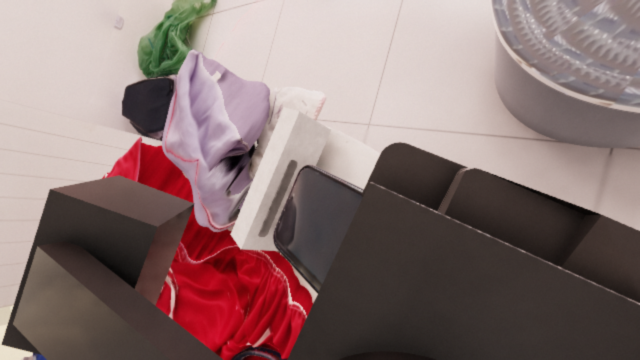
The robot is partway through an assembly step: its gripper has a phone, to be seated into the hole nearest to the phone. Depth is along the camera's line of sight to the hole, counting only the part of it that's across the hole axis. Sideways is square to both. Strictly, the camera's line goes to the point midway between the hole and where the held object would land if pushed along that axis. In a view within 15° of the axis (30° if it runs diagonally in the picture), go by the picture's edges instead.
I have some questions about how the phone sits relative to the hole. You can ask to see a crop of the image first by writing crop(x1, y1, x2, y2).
crop(220, 120, 360, 260)
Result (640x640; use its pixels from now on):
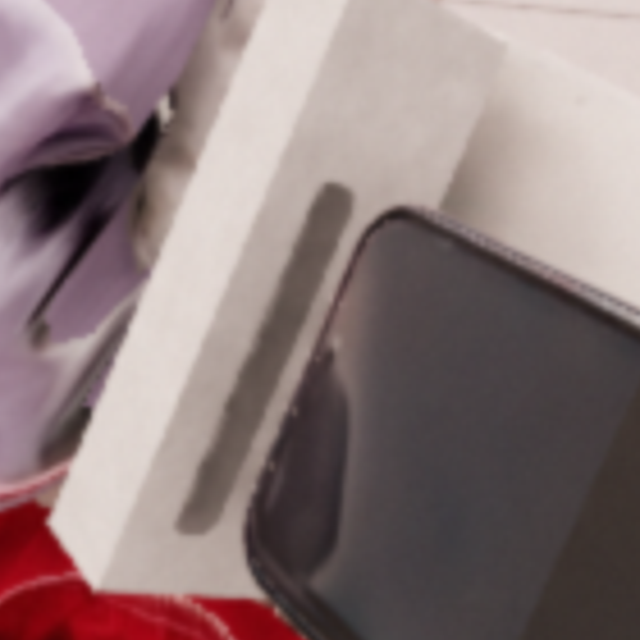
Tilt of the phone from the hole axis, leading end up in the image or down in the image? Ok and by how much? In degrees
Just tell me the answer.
Down, 1°
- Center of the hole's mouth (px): x=265, y=363
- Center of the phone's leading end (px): x=312, y=374
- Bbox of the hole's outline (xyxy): [170, 177, 360, 537]
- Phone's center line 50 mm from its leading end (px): x=463, y=488
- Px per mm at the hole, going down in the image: 4.7
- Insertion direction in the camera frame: [-0.60, -0.34, 0.72]
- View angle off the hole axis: 38°
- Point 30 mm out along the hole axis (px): x=338, y=422
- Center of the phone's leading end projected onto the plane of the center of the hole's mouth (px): x=271, y=341
